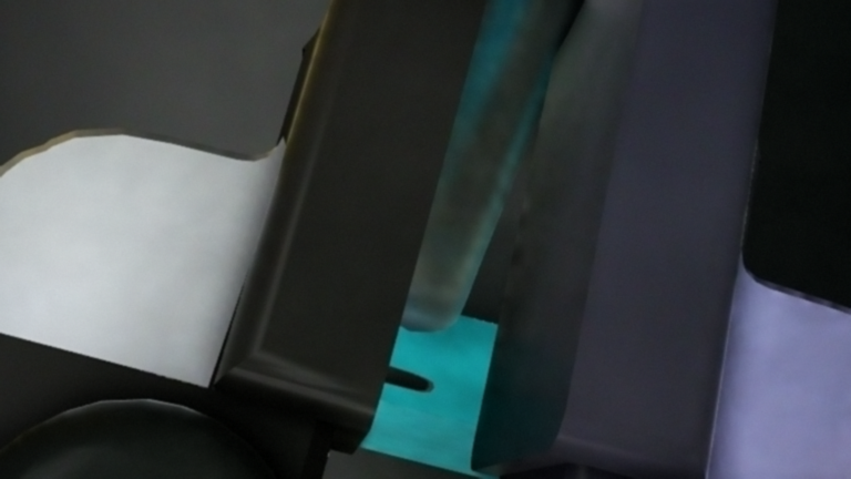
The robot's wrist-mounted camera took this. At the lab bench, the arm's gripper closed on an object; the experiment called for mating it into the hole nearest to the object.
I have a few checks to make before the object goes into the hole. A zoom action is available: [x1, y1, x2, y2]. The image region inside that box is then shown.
[230, 100, 550, 420]
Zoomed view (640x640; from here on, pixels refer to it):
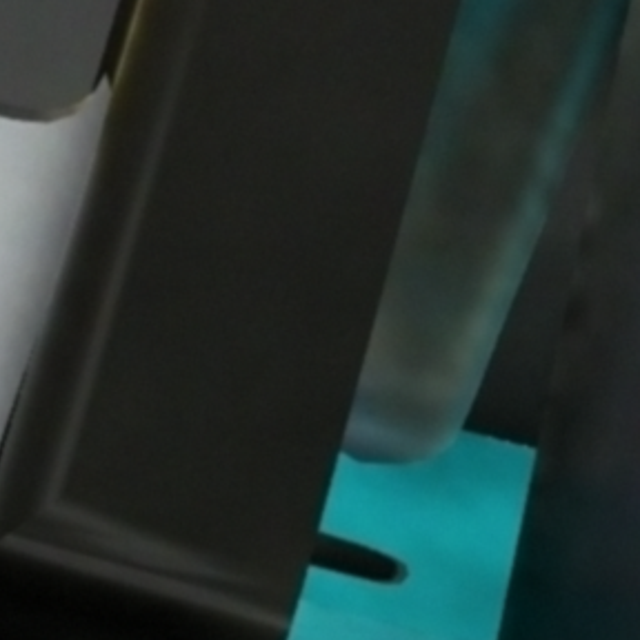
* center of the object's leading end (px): (341, 447)
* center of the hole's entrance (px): (307, 546)
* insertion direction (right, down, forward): [-0.12, 0.45, 0.88]
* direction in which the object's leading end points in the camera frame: [-0.12, 0.38, 0.92]
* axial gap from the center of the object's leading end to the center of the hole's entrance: 18.3 mm
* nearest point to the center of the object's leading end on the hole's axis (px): (324, 470)
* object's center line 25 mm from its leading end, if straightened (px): (376, 306)
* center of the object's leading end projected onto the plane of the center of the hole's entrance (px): (322, 524)
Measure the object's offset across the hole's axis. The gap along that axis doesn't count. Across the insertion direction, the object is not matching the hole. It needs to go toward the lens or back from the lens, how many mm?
Toward the lens, 2.2 mm.
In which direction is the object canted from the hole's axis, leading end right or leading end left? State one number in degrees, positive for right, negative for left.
-1.4
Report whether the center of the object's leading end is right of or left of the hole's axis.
right
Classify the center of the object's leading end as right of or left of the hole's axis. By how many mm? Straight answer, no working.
0.8 mm right
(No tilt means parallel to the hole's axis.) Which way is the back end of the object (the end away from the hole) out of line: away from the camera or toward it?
Toward it
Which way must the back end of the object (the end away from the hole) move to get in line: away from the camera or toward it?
Away from the camera
